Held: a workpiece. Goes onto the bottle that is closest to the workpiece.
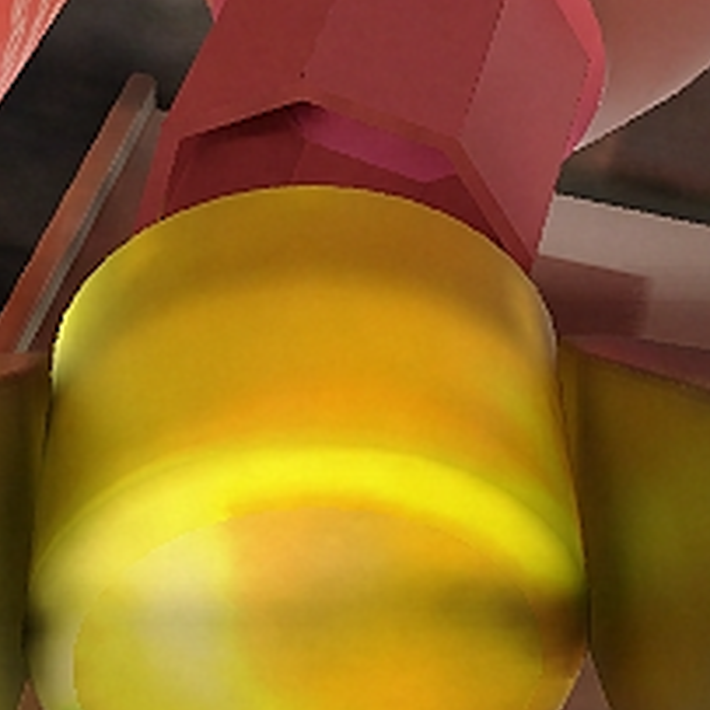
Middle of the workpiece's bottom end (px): (308, 357)
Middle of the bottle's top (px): (329, 249)
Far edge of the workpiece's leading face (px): (251, 519)
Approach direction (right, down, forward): [0.18, -0.57, 0.80]
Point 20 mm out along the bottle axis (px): (248, 459)
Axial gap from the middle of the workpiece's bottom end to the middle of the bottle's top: 5 mm
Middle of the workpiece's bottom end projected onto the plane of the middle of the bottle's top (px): (327, 307)

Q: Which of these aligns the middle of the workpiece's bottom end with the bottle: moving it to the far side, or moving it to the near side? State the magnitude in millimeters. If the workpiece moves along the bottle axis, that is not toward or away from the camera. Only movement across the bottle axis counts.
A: Near side, 5 mm

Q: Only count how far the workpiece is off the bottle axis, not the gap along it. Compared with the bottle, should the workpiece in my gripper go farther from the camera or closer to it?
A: It should go closer to the camera.

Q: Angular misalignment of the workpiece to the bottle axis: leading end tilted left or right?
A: Left
